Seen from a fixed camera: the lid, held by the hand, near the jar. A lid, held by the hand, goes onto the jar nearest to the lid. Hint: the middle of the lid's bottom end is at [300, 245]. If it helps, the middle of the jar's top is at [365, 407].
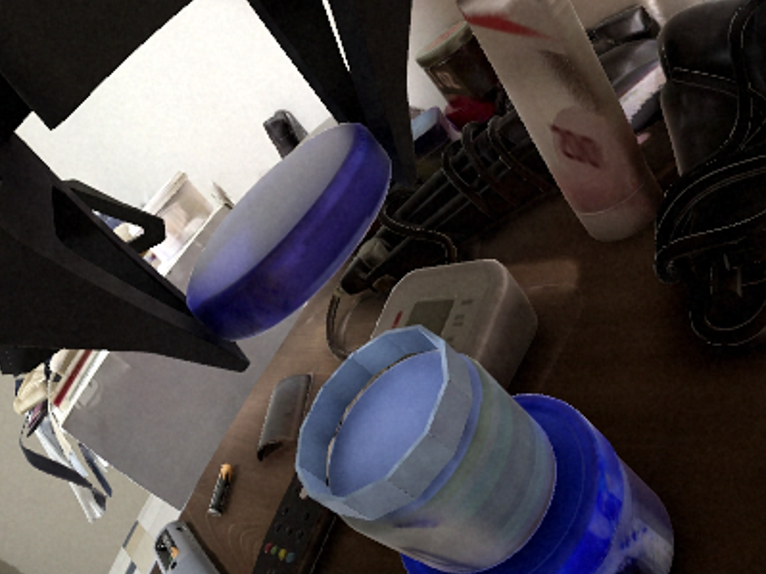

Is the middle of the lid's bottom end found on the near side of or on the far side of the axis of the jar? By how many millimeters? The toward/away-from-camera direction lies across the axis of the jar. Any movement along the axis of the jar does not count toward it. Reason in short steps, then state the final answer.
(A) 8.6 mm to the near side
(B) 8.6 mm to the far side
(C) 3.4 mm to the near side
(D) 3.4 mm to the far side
Leading end at [300, 245], jar at [365, 407]
Gap along the axis ≈ 38.1 mm
Pushed straight on, it lands at [399, 341]
Its miss has a component of 16.7 px to the far side
Scale that way ≈ 1.95 px/mm
Offset = 16.7 / 1.95 = 8.6 mm
So: B

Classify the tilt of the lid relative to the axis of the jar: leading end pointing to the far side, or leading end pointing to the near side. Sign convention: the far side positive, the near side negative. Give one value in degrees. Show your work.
If it were straight, the lid would be seen about 74° from end-on
It's seen about 70° from end-on
Its back end leans 74 - 70 = 4° to the near side, so its leading end points to the far side
So: 4
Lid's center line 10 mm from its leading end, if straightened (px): [272, 216]
